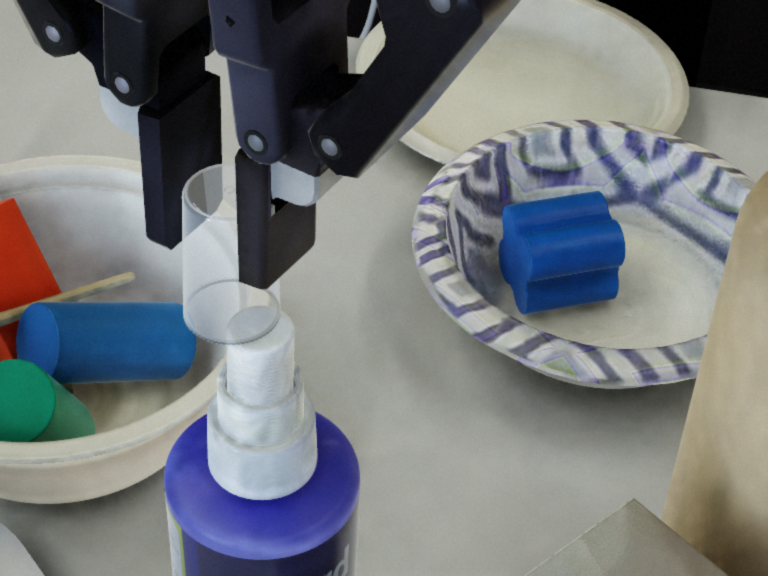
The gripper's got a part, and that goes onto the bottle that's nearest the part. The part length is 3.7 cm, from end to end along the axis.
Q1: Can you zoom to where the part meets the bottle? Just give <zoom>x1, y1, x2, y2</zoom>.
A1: <zoom>90, 160, 360, 430</zoom>
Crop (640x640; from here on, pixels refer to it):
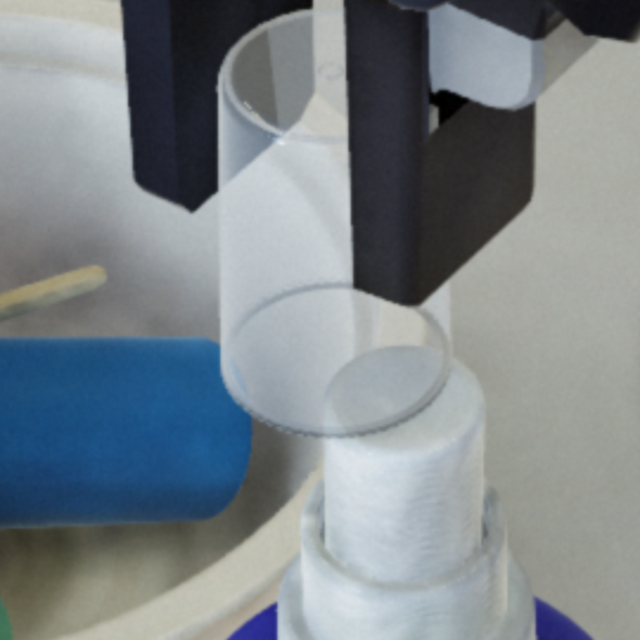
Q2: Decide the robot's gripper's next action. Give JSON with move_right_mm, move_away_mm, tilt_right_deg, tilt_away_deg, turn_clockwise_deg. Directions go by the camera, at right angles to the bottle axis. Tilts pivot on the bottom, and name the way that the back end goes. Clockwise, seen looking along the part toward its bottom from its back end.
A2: {"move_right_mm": 6.6, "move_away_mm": -4.7, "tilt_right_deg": -1, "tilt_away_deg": -1, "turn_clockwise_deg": 0}
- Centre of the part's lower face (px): [336, 359]
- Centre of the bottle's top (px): [404, 396]
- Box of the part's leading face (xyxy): [220, 283, 451, 438]
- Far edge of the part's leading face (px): [335, 282]
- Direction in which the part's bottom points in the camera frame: [-0.05, 0.74, 0.67]
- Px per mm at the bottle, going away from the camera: 7.1
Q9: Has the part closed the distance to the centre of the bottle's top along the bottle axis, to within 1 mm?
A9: Yes
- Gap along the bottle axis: 1 mm
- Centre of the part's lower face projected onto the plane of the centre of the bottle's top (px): [336, 365]
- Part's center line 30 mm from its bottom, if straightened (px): [329, 132]
